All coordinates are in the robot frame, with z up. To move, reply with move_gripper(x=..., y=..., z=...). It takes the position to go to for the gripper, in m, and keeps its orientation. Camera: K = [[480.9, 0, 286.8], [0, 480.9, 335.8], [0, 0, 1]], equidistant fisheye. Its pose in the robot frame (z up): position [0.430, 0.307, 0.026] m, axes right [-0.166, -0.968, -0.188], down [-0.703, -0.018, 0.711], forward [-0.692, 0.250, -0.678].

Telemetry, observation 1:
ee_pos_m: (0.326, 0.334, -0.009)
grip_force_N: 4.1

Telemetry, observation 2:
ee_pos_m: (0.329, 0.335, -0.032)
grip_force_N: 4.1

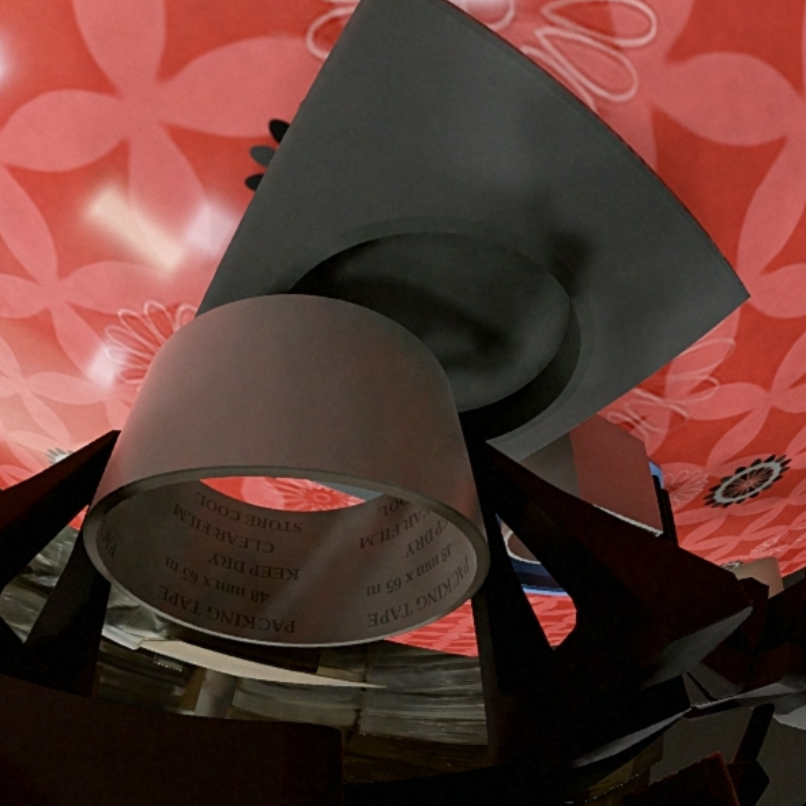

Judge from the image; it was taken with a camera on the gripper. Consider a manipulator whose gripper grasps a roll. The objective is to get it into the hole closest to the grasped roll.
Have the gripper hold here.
move_gripper(x=0.329, y=0.335, z=-0.032)
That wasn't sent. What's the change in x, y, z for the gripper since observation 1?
(0.003, 0.001, -0.023)
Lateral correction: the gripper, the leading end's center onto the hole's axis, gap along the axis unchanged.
move_gripper(x=0.333, y=0.302, z=-0.032)
